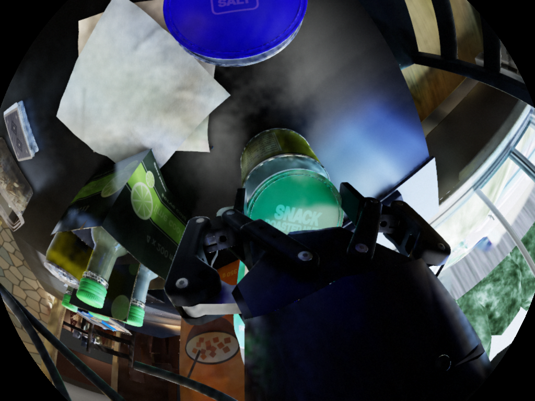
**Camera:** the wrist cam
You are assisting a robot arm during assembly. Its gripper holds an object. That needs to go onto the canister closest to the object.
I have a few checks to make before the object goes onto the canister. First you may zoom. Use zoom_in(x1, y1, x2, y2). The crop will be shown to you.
zoom_in(260, 140, 430, 310)
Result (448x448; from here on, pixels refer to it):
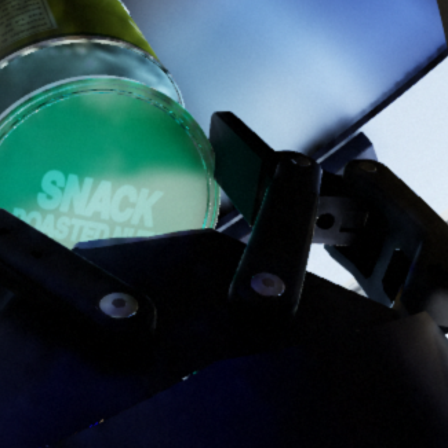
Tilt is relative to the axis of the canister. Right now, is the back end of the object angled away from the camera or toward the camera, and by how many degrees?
Toward the camera, 24.5 degrees
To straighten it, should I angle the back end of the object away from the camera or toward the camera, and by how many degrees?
Away from the camera, 24.5 degrees
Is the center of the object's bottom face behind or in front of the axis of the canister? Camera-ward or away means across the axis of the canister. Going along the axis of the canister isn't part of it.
Behind
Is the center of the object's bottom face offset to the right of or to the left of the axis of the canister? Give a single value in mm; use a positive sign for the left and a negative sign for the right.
-0.7
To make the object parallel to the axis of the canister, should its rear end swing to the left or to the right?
Left
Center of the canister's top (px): (72, 146)
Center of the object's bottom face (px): (93, 208)
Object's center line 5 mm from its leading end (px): (97, 214)
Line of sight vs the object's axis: 25.8°
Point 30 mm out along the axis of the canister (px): (90, 208)
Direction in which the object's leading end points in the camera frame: [-0.10, -0.28, 0.96]
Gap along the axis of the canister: 24.9 mm
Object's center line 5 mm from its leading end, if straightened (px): (96, 219)
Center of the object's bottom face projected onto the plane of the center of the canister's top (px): (78, 158)
